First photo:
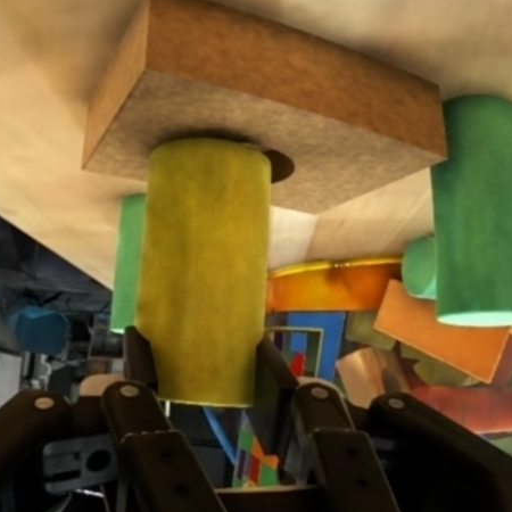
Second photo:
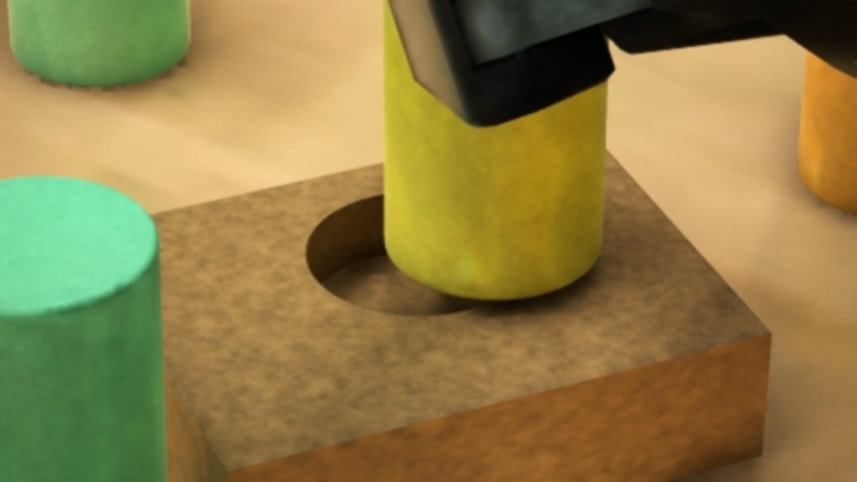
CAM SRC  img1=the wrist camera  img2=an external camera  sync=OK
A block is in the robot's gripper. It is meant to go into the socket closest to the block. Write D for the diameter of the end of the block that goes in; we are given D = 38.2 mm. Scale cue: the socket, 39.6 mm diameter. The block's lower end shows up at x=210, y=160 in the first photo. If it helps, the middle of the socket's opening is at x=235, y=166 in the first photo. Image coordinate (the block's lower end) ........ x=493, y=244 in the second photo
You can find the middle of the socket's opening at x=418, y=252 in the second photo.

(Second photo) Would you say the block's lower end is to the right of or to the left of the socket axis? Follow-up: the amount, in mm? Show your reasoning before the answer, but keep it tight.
Leading end at x=493, y=244, socket at x=418, y=252
Gap along the axis ≈ 2.4 mm
Pushed straight in, it lands at x=492, y=255
Its miss has a component of 74.6 px to the right
Scale that way ≈ 5.69 px/mm
Offset = 74.6 / 5.69 = 13.1 mm
Answer: right, 13.1 mm
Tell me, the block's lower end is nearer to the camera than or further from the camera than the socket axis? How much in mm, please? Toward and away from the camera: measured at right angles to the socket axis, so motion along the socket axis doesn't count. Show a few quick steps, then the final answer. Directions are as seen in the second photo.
The second photo: leading end at x=493, y=244, socket at x=418, y=252
The first photo: leading end at x=210, y=160, socket at x=235, y=166
Let g be the gap along the axis, d the offset away from the second photo's camera, and s the offset to the right in the second photo
s ≈ 13.1 mm
In the second photo it looks 1.6 mm out along the axis: 0.83 g + 0.56 d - 0.01 s = 1.6
In the first photo it looks -7.9 mm across the axis (right is positive): -0.77 d - 0.63 s = -7.9
Solving: g = 2.4 mm, d = -0.5 mm
Answer: nearer, 0.5 mm
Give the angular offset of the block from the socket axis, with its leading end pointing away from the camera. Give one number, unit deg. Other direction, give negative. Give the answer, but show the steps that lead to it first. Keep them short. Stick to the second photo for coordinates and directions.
If it were straight, the block would be seen about 56° from end-on
It's seen about 58° from end-on
Its tail end leans 58 - 56 = 2° further from the camera, so its leading end points nearer to the camera
Answer: -2
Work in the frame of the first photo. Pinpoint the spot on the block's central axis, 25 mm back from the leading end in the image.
x=205, y=237
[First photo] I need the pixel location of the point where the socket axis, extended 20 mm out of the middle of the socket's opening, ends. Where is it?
x=233, y=224
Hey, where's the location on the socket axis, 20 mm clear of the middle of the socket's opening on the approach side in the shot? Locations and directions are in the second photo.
x=419, y=156
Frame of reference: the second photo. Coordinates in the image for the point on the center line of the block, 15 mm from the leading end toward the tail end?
x=494, y=170
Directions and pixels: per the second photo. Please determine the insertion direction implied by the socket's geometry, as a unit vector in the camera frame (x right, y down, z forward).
[-0.01, 0.83, 0.55]
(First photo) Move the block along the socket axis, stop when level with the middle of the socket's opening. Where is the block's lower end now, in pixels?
x=210, y=153
